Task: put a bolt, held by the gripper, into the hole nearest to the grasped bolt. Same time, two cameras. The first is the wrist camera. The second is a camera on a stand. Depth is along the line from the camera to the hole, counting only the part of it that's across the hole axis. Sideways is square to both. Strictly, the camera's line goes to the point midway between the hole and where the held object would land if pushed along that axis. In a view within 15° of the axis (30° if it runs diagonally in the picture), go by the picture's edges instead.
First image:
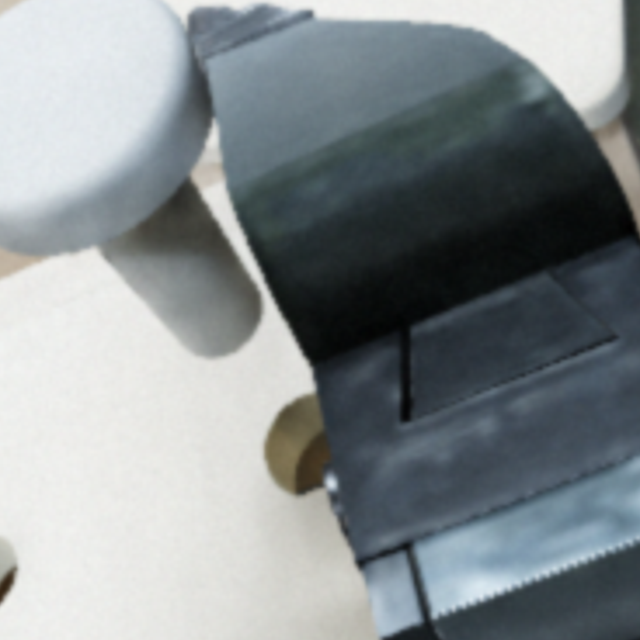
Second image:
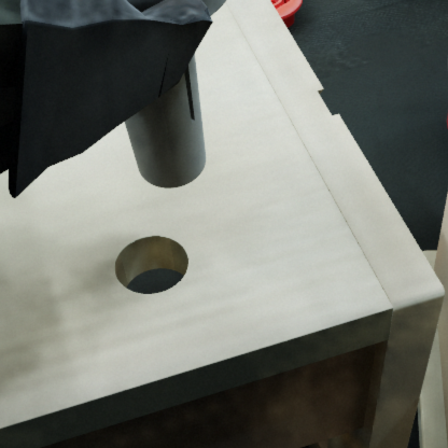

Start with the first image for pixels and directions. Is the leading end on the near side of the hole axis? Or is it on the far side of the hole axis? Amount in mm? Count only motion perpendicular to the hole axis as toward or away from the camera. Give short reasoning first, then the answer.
The first image: leading end at (219, 315), hole at (313, 443)
The second image: leading end at (172, 162), hole at (151, 264)
Let g be the gap along the axis, d the offset away from the first image's camera, and s the offset to the right in the first image
s ≈ 2.6 mm
In the first image it looks 21.4 mm out along the axis: 0.54 g + 0.84 d - 0.01 s = 21.4
In the second image it looks 8.3 mm across the axis (right is positive): 0.84 d + 0.54 s = 8.3
Solving: g = 26.9 mm, d = 8.2 mm
So: 8.2 mm to the far side
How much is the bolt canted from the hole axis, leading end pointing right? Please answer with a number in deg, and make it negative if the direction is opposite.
-3
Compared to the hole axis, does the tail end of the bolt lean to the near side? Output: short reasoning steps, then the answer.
If it were straight, the bolt would be seen about 40° from end-on
It's seen about 35° from end-on
Its tail end leans 40 - 35 = 5° to the near side, so its leading end points to the far side
So: Yes
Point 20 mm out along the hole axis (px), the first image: (258, 384)
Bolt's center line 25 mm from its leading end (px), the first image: (152, 224)
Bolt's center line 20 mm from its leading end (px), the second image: (157, 90)
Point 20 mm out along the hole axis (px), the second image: (138, 202)
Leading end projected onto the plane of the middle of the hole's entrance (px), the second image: (186, 248)
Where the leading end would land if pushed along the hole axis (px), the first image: (293, 397)
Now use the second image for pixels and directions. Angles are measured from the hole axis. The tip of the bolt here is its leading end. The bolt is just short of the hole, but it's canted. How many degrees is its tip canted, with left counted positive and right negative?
-2°
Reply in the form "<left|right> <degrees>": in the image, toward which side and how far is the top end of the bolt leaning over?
left 2
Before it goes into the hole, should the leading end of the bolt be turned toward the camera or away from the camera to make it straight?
toward
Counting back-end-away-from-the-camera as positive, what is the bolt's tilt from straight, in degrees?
-5 degrees
